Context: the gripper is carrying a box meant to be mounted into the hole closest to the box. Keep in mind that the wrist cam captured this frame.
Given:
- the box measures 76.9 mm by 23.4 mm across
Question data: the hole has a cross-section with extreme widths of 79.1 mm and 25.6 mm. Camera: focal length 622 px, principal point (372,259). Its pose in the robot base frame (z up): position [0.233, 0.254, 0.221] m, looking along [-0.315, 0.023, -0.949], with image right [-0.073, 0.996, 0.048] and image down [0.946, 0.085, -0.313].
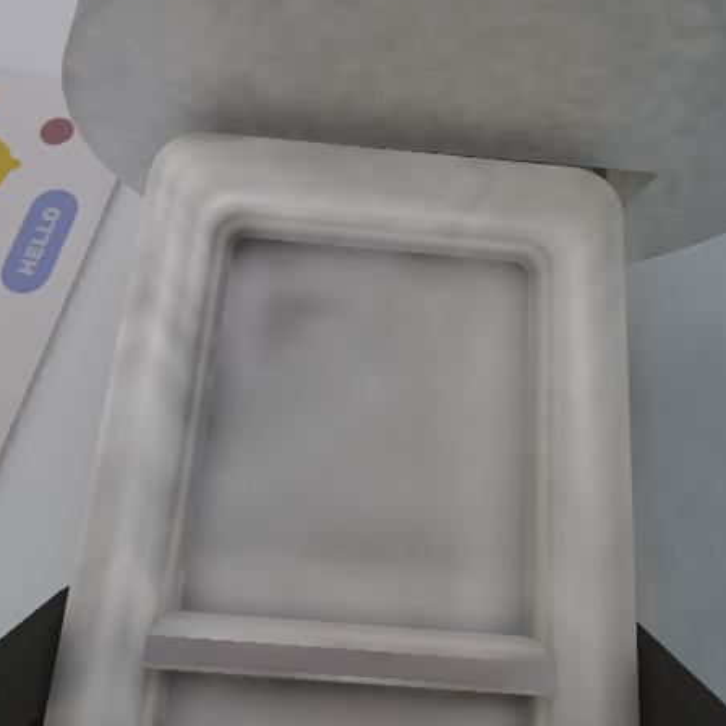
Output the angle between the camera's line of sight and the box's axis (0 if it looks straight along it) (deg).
66

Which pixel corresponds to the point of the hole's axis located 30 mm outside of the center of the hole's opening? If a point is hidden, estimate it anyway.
(427,331)

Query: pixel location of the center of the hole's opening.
(434,184)

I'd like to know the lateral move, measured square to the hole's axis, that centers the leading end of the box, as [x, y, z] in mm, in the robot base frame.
[0.0, 9.9, -11.0]

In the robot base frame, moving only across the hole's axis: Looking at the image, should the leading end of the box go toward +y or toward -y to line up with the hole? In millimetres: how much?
9.9 mm +y

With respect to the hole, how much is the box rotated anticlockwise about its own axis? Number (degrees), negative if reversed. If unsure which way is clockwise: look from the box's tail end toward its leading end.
0

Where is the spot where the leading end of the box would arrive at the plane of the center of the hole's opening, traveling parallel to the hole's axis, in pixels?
(389,153)

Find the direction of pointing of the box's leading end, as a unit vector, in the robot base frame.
[-1.00, 0.00, 0.05]

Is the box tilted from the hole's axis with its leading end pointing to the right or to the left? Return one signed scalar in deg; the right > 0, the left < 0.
0

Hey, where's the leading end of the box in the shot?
(387,174)

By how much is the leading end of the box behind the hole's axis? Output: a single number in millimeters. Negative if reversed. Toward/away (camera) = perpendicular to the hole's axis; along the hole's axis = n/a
-11.8

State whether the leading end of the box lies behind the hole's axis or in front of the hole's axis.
In front

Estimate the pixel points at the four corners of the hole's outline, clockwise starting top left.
(224,134), (661,172), (604,224), (245,193)

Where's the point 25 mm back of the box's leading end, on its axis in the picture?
(376,310)

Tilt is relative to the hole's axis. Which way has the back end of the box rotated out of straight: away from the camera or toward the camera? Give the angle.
Away from the camera, 3°

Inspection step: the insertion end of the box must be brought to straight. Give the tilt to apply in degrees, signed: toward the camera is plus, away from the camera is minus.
-3°

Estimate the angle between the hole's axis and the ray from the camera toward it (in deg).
64

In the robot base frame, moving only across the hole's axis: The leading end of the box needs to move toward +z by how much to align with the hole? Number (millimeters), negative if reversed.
-11.0

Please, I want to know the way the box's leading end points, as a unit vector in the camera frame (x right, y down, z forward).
[0.08, -0.96, 0.27]

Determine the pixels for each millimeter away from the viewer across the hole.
2.2
